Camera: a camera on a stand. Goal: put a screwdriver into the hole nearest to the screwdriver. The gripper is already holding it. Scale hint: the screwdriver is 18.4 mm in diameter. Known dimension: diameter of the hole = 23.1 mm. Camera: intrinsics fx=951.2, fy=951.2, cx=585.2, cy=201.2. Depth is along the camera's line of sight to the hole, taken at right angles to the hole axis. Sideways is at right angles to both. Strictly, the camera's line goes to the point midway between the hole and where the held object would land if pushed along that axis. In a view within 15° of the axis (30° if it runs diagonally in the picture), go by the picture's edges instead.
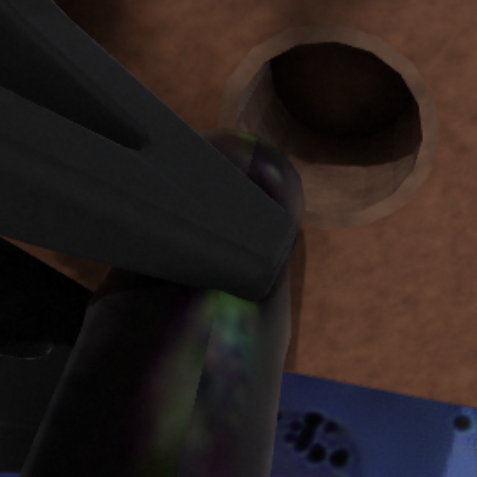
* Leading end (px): (225, 198)
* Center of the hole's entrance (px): (330, 131)
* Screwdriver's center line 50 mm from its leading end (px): (161, 442)
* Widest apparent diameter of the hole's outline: 188 px
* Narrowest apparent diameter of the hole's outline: 170 px
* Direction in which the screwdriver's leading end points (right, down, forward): [-0.24, -0.37, 0.90]
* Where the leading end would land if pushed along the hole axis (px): (236, 175)

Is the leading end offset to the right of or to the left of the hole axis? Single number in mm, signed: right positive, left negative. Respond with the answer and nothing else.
-9

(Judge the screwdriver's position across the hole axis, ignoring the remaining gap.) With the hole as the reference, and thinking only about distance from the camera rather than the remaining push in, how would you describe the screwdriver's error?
Further from the camera than the target

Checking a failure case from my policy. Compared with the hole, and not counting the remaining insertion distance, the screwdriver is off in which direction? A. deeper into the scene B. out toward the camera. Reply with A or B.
A
